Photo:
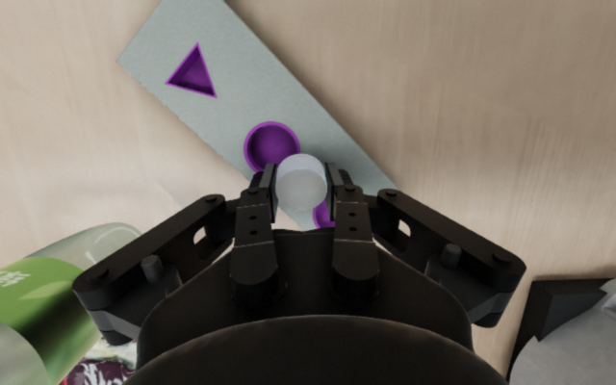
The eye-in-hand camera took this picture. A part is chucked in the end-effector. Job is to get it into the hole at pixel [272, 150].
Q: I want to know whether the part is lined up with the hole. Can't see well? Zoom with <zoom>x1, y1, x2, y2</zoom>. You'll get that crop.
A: <zoom>220, 110, 370, 260</zoom>
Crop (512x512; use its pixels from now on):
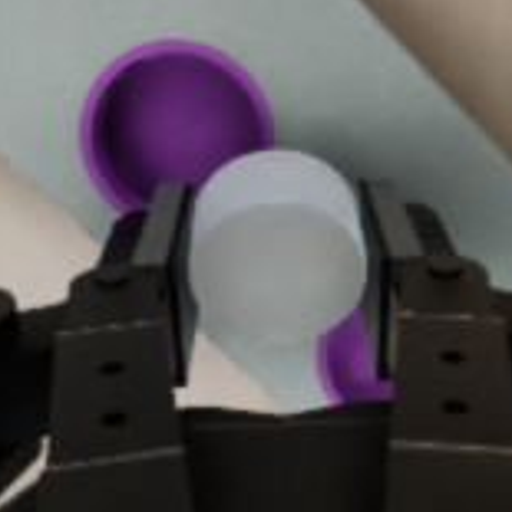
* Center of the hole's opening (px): [177, 139]
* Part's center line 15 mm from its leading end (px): [278, 268]
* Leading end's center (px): [276, 224]
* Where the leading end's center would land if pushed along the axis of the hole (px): [276, 215]

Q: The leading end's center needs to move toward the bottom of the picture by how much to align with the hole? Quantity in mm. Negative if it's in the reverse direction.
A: -14.8

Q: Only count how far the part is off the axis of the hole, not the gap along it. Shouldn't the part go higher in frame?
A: Yes
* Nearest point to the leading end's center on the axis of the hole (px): [172, 144]
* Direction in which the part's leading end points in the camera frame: [-0.04, -0.57, 0.82]
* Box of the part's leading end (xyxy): [193, 149, 358, 291]

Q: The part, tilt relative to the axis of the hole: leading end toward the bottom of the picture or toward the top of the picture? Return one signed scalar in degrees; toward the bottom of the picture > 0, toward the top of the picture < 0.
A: -19

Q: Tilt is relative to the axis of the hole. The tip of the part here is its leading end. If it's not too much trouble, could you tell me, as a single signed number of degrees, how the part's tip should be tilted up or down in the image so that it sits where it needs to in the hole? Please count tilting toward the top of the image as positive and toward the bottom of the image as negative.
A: -19°
